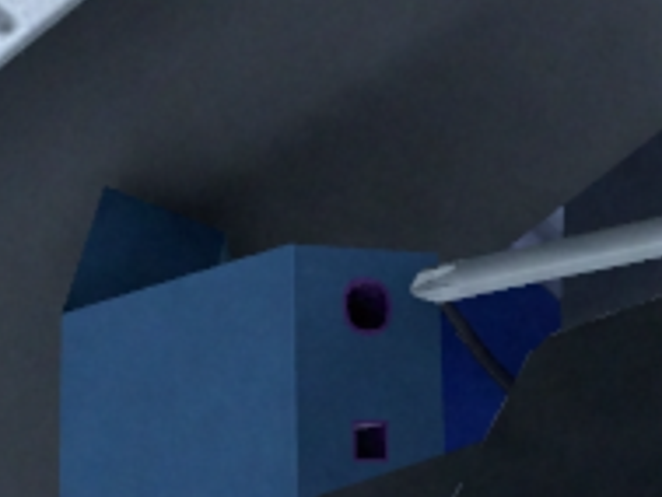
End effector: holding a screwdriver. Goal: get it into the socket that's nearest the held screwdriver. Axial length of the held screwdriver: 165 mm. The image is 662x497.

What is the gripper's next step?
It's lined up and straight, so guide it straight in.
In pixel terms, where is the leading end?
[415, 288]
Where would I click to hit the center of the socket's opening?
[367, 306]
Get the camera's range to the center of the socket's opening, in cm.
30.5 cm
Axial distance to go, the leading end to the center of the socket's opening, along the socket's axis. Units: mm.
10.7 mm
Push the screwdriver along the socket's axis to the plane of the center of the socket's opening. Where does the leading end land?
[362, 303]
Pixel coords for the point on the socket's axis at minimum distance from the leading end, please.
[419, 292]
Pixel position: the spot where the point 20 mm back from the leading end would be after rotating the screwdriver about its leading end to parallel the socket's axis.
[519, 260]
